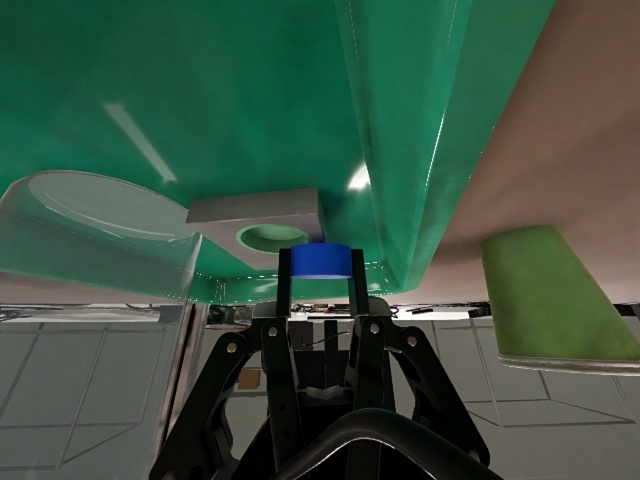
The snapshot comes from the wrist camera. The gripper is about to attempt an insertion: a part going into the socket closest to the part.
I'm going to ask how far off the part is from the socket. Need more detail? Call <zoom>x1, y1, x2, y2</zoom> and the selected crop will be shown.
<zoom>170, 110, 450, 390</zoom>
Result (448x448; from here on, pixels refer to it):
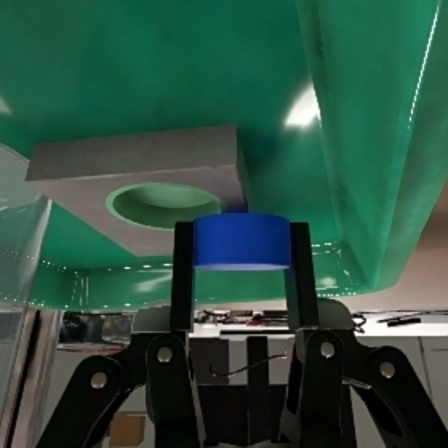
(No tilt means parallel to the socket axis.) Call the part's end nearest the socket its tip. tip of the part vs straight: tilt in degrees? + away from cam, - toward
-10°
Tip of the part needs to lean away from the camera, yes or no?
Yes
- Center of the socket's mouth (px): (168,210)
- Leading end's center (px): (240,223)
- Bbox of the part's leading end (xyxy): [191, 212, 290, 231]
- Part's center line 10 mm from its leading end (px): (241,249)
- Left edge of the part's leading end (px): (191,222)
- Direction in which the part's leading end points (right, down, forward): [0.00, -0.97, 0.23]
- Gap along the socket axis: 5.1 mm
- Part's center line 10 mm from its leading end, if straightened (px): (241,248)
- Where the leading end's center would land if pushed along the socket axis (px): (240,211)
